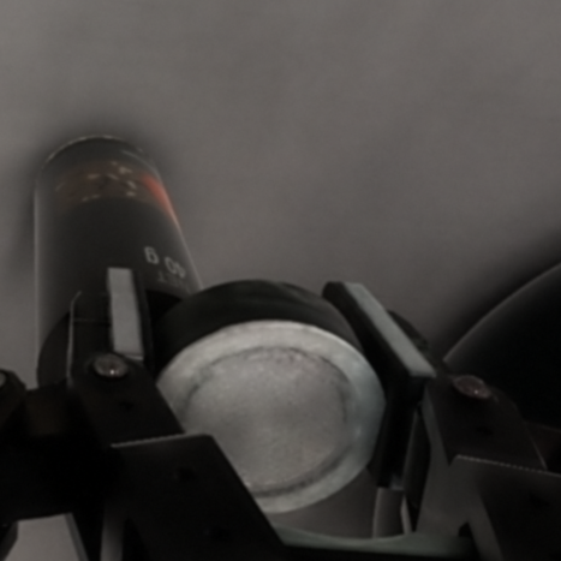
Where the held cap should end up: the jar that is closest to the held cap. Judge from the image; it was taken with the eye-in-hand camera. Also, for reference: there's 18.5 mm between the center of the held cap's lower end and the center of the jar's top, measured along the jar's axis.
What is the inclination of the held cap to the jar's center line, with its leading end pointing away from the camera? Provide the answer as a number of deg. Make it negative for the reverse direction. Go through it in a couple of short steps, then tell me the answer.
Leading end at [246, 374]
10 mm back along its center line: [259, 413]
If it were straight, that would be at [262, 411]
The difference has a component of 1.0 px further from the camera
At about 4.72 px/mm, that's 1.0 / 4.72 = 0.2 mm
Its tail end leans asin(0.2 / 10) = 1° that way, so its leading end points nearer to the camera
Answer: -1
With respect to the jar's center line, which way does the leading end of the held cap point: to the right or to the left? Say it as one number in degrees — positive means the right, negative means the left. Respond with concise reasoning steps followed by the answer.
Leading end at [246, 374]
10 mm back along its center line: [259, 413]
If it were straight, that would be at [262, 411]
The difference has a component of 2.9 px to the left
At about 5.93 px/mm, that's 2.9 / 5.93 = 0.5 mm
Its tail end leans asin(0.5 / 10) = 3° that way, so its leading end points to the right
Answer: 3
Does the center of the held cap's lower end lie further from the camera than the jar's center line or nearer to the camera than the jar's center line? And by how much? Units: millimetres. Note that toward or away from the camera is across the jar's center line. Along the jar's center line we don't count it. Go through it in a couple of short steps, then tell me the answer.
Leading end at [246, 374], jar at [132, 372]
Gap along the axis ≈ 18.5 mm
Pushed straight on, it lands at [223, 316]
Its miss has a component of 30.4 px nearer to the camera
Scale that way ≈ 4.06 px/mm
Offset = 30.4 / 4.06 = 7.5 mm
Answer: Nearer, 7.5 mm
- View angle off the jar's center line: 38°
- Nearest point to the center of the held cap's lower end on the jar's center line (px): [144, 434]
